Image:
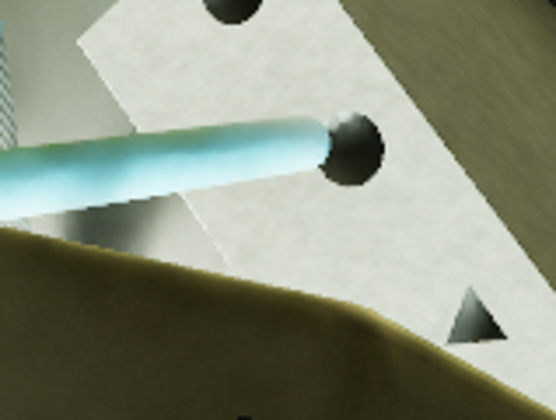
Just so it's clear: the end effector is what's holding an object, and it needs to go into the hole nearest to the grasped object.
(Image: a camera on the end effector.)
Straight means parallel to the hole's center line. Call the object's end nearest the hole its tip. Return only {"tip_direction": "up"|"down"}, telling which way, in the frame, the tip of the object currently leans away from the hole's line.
{"tip_direction": "up"}

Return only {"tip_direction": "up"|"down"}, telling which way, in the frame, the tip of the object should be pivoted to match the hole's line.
{"tip_direction": "down"}

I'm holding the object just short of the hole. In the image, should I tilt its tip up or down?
Down

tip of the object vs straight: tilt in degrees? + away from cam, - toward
+3.8°

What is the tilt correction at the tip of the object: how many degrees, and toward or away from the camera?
3.8° toward the camera

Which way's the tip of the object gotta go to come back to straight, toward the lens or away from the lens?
Toward

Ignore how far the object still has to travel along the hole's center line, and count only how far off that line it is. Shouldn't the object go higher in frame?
No

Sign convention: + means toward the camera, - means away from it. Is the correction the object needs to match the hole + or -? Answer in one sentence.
The correction is -.

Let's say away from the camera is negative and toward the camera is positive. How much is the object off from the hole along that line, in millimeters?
+2.1 mm
